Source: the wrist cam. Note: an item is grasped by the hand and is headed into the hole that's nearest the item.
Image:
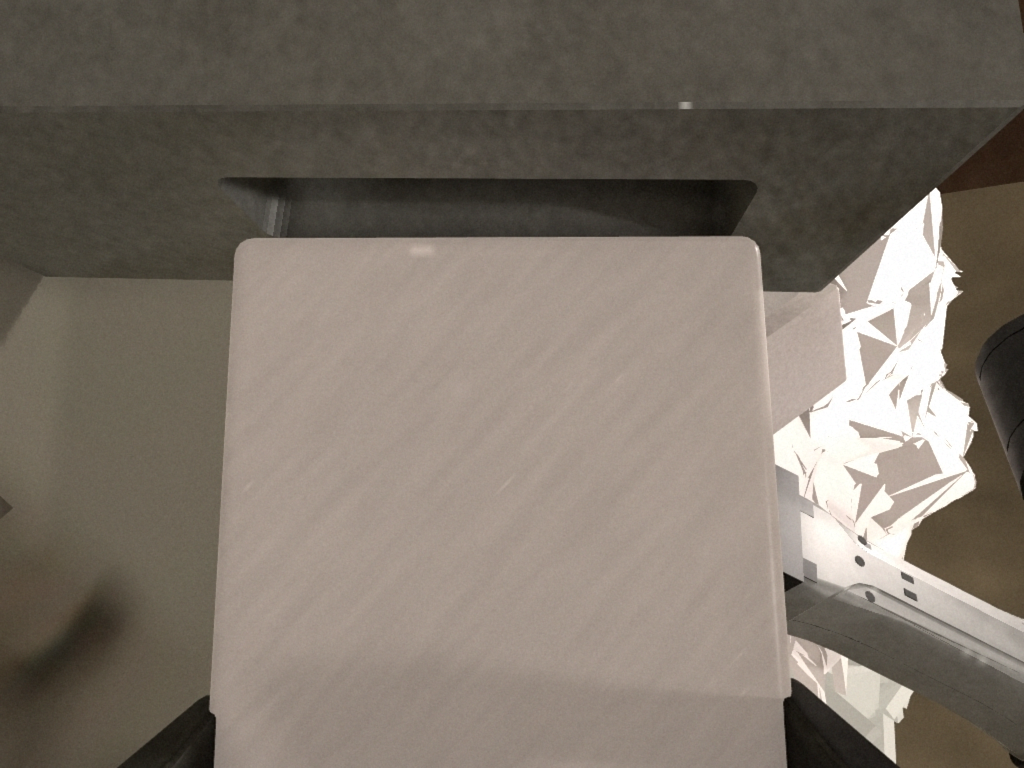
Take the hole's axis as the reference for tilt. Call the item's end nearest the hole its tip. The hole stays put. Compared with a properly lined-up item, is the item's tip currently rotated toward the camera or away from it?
The tip is rotated 5° toward the camera.

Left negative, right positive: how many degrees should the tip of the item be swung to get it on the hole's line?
4°

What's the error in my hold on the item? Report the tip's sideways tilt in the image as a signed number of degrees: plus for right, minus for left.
-4°

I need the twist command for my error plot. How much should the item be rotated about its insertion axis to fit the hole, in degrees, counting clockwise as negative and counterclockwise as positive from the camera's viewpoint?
6°
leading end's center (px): [499, 251]
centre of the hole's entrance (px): [483, 213]
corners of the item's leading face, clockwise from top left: [233, 233], [761, 231], [722, 267], [274, 269]
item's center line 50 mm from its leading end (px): [501, 552]
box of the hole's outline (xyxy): [208, 177, 764, 244]
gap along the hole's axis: 7.2 mm
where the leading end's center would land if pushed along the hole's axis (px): [501, 213]
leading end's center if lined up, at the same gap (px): [481, 251]
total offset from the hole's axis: 3.2 mm
